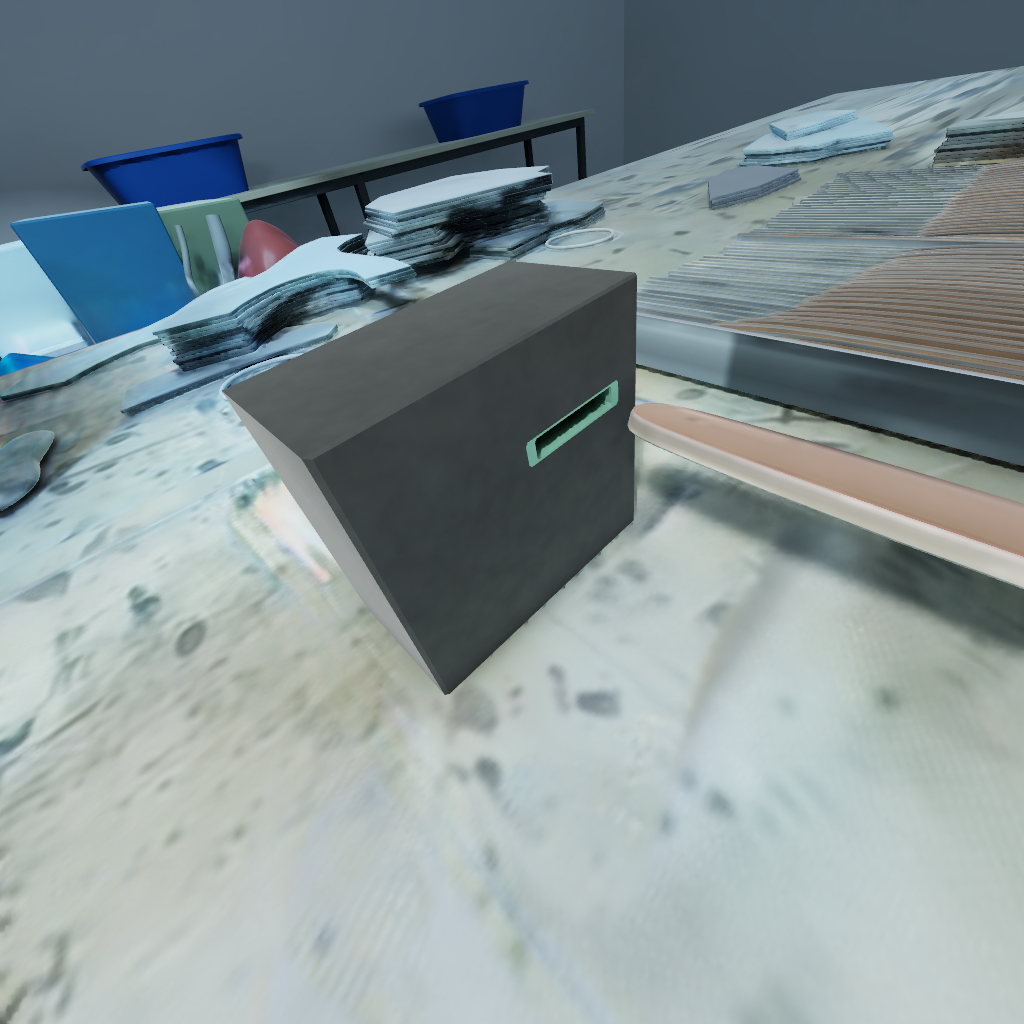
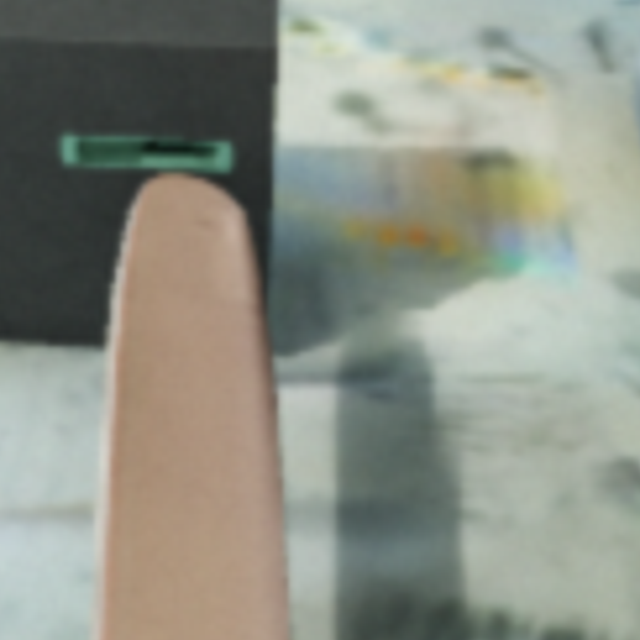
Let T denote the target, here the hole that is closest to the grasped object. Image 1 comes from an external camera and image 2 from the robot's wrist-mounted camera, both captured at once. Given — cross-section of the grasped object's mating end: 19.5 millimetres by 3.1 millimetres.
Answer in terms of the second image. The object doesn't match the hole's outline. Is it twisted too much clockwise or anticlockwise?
clockwise
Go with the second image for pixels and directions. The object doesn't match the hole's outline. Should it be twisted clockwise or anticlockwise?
anticlockwise
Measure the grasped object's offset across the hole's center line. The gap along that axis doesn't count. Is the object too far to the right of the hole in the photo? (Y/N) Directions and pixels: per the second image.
Y
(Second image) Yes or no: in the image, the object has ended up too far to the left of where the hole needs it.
No
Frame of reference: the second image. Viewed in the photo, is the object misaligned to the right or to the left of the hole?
Right
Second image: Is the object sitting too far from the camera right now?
No
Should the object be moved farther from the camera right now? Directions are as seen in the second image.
Yes
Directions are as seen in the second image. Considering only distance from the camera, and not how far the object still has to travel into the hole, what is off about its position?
It is too close to the camera
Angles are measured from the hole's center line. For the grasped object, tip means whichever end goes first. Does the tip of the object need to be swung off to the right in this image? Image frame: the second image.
Yes.
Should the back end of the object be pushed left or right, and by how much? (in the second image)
Left, 5°
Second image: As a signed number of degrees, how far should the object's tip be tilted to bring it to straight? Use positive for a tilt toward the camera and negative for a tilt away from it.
-4°
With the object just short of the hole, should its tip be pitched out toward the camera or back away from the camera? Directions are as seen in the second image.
Back away from the camera
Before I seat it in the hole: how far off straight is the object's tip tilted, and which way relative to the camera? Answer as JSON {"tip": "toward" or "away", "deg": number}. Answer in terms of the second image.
{"tip": "toward", "deg": 4}
